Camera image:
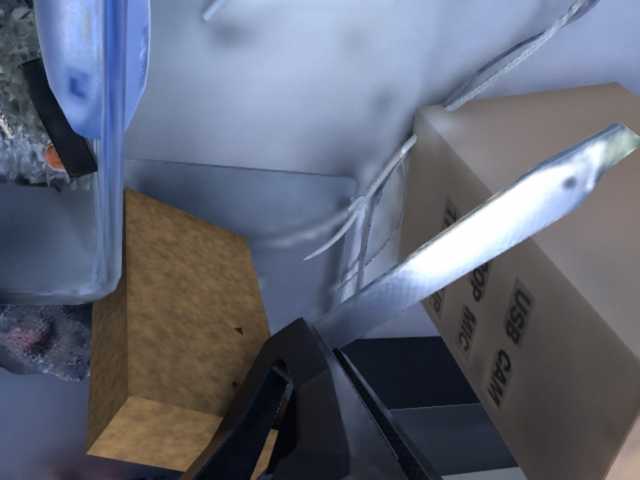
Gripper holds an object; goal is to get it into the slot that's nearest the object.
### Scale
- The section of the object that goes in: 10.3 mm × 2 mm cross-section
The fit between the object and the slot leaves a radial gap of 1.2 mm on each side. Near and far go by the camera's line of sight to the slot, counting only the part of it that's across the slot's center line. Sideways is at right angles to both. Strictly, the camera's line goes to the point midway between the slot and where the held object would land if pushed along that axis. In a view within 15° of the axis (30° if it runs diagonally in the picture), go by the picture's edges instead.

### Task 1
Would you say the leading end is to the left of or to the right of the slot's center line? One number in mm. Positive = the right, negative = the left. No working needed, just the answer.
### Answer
-1.4
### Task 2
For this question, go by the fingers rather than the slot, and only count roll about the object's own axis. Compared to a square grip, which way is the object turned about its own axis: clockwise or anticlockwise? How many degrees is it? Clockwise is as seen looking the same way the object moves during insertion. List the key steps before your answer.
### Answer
Across its leading end, its midline runs from (242,373) to (265,391)
Square in the fingers, that would run from (242,373) to (265,391)
So it's rolled about 0°
So: 0 deg
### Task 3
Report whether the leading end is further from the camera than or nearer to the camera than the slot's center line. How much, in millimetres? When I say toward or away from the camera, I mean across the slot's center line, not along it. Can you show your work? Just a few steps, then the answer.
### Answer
Leading end at (253,382), slot at (251,392)
Gap along the axis ≈ 1.1 mm
Pushed straight in, it lands at (251,385)
Its miss has a component of 5.4 px further from the camera
Scale that way ≈ 2.17 px/mm
Offset = 5.4 / 2.17 = 2.5 mm
So: 2.5 mm further
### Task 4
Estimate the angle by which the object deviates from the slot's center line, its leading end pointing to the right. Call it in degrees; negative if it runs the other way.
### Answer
-15
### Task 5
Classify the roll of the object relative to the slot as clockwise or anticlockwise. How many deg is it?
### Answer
13 deg clockwise
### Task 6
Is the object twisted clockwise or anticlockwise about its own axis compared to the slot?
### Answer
Clockwise
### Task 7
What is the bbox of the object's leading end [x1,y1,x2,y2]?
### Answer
[242, 370, 265, 394]
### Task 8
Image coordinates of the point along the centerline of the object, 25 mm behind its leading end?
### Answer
(322,339)
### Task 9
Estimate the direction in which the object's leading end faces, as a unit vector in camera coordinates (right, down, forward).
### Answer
[-0.78, 0.54, 0.32]
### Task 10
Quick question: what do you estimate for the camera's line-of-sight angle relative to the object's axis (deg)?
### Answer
60
